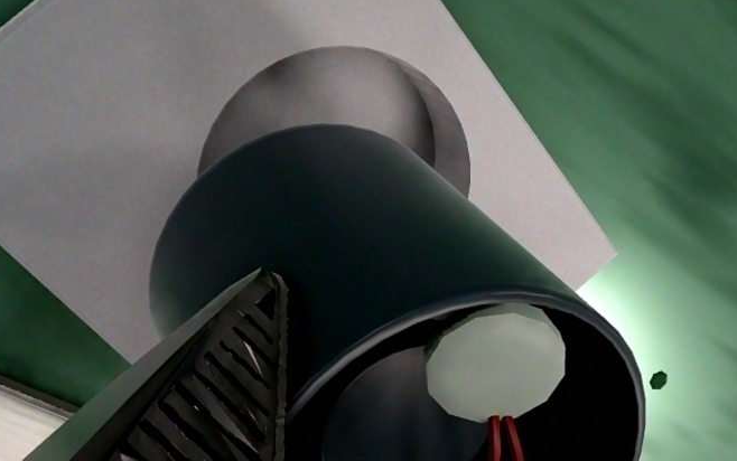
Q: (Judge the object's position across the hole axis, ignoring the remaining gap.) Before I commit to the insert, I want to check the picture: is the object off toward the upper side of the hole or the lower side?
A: It's off toward the lower side in the picture.

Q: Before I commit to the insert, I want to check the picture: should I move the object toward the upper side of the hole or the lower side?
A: Move it toward the upper side in the picture.

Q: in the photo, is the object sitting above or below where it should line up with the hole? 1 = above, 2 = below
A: 2

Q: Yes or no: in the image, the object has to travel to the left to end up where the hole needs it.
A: No

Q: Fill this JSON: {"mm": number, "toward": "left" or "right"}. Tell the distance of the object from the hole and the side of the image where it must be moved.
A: {"mm": 13.3, "toward": "right"}

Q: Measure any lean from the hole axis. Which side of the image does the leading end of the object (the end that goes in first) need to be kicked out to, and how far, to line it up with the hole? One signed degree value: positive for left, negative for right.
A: -5°

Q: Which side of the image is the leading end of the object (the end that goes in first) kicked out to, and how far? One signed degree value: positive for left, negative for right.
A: 5°

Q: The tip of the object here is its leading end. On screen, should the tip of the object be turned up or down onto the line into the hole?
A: down
